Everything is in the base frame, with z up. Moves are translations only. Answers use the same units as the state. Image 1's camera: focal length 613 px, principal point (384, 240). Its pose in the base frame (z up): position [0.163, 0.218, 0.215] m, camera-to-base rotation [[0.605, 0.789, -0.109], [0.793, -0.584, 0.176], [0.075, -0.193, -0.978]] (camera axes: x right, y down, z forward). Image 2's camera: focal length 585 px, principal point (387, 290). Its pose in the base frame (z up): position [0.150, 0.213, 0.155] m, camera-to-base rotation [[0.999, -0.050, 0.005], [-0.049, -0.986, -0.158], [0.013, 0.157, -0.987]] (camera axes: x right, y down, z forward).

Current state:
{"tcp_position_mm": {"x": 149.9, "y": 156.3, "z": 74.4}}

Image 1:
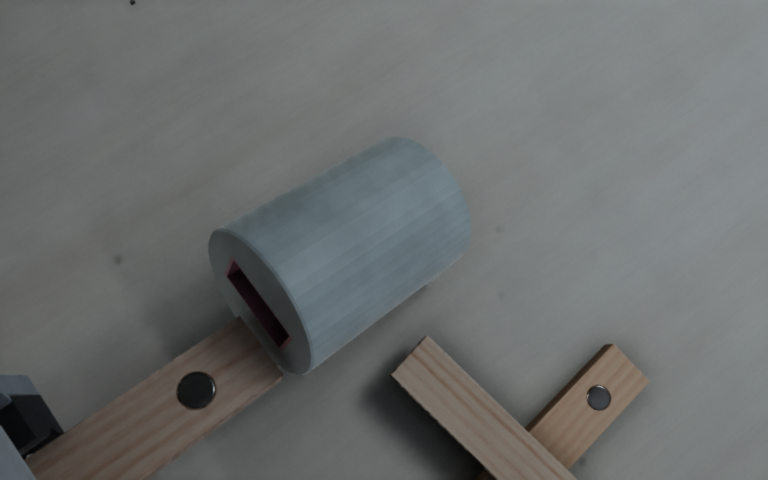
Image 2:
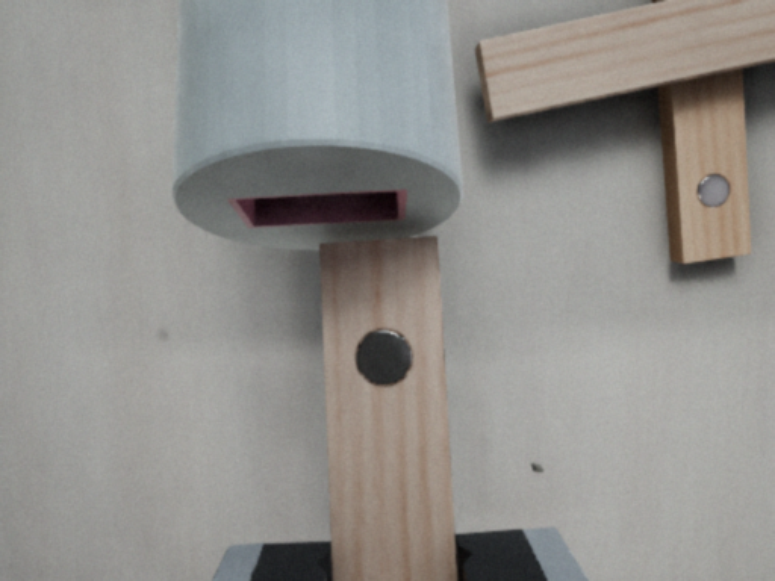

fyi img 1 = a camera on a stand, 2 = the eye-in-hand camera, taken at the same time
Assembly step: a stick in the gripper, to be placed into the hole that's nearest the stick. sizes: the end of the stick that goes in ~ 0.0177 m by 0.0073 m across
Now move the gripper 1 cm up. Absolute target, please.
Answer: {"x": 149.9, "y": 156.3, "z": 84.4}
